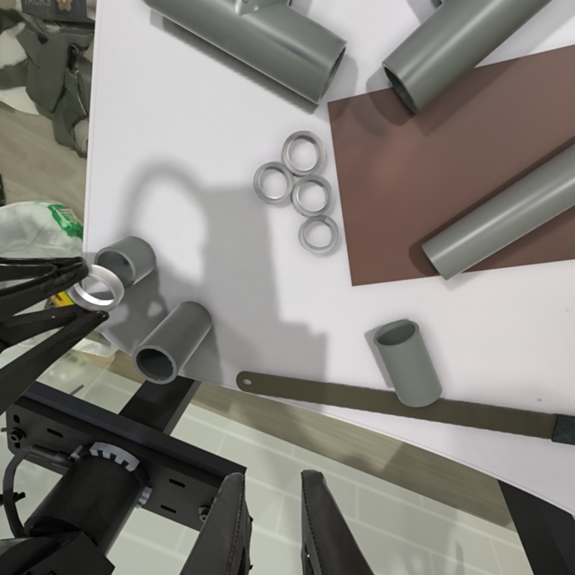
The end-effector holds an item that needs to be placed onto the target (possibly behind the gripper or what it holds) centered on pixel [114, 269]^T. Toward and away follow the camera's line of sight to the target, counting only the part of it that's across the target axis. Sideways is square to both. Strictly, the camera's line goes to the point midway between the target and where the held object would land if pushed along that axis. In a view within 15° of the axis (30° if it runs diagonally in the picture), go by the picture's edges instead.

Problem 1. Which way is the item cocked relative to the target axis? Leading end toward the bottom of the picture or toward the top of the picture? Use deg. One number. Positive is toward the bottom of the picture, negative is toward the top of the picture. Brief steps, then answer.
Leading end at (99, 284)
10 mm back along its center line: (89, 296)
If it were straight, that would be at (86, 292)
The difference has a component of 5.3 px toward the bottom of the picture
At about 2.08 px/mm, that's 5.3 / 2.08 = 2.5 mm
Its back end leans asin(2.5 / 10) = 14° that way, so its leading end points toward the top of the picture
=> -14
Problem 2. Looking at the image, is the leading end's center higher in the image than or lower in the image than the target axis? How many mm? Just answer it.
Lower, 2.5 mm
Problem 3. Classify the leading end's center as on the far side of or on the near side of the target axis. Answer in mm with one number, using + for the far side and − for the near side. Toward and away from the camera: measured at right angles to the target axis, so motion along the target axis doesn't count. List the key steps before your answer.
Leading end at (99, 284), target at (114, 269)
Gap along the axis ≈ 17.4 mm
Pushed straight on, it lands at (118, 271)
Its miss has a component of 1.5 px to the near side
Scale that way ≈ 1.38 px/mm
Offset = 1.5 / 1.38 = 1.1 mm
=> -1.1
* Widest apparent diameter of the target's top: 48 px
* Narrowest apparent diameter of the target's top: 35 px
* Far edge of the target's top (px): (99, 278)
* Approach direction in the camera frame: [0.18, -0.42, 0.89]
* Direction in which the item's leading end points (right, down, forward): [0.06, -0.62, 0.78]
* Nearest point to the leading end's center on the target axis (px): (94, 281)
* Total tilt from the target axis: 15 deg
